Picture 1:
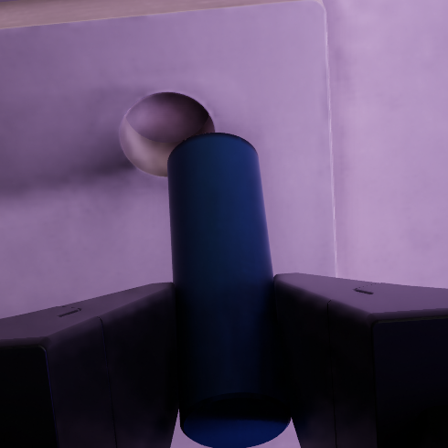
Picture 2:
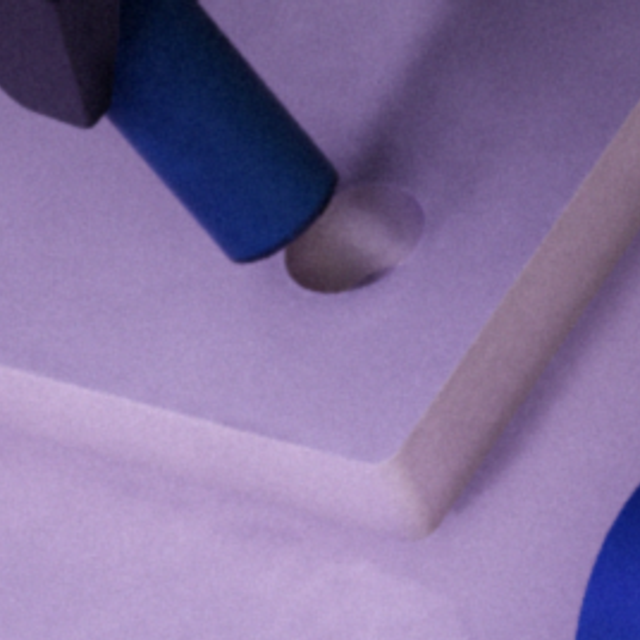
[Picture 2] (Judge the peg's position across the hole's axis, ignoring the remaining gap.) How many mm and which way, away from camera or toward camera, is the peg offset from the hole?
5 mm toward the camera.

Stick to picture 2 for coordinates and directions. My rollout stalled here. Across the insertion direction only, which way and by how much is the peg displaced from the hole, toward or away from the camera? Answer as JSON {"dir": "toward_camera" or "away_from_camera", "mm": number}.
{"dir": "toward_camera", "mm": 5}

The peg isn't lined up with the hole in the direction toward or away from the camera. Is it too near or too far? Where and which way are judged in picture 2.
Too near

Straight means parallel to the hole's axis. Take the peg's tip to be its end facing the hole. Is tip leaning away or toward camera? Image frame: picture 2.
toward

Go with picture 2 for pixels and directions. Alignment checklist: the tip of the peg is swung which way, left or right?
right

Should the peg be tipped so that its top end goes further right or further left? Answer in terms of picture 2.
right

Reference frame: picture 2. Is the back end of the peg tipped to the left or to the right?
left

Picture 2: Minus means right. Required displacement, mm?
-6 mm

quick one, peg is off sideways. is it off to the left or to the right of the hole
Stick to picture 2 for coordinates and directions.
to the left

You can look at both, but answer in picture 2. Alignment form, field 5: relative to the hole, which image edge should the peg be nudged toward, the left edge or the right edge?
Right edge
